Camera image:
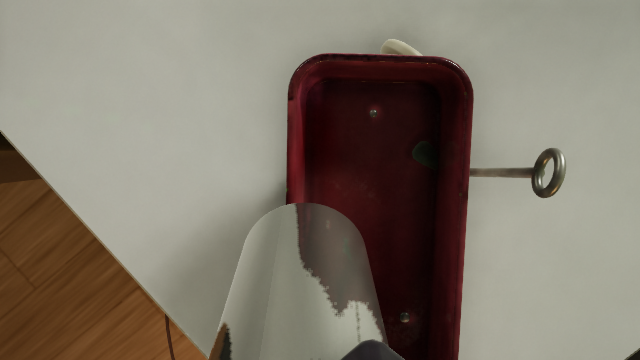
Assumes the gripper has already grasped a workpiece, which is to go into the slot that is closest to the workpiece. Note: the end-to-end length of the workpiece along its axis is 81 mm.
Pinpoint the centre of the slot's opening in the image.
(374, 243)

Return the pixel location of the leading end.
(304, 258)

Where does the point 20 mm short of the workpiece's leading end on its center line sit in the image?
(303, 306)

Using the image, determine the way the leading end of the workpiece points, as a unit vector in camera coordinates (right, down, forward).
[-0.02, -0.34, 0.94]

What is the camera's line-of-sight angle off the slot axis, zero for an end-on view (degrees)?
14.8

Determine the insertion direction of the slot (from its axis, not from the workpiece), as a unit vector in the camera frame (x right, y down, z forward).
[0.03, -0.09, 1.00]

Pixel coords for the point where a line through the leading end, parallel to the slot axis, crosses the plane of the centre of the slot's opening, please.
(306, 249)

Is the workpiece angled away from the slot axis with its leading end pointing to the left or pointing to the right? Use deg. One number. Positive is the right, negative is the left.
-2.3

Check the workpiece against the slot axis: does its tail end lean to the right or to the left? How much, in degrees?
2.3° right

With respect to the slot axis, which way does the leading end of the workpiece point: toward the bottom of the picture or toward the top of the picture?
up

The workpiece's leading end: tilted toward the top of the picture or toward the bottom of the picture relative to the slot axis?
up

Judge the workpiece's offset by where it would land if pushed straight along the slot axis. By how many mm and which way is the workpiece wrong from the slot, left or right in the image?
19 mm left

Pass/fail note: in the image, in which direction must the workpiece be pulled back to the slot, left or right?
Right

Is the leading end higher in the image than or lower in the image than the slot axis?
lower

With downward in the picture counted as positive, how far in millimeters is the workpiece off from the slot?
+2 mm

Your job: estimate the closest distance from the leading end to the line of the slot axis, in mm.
19
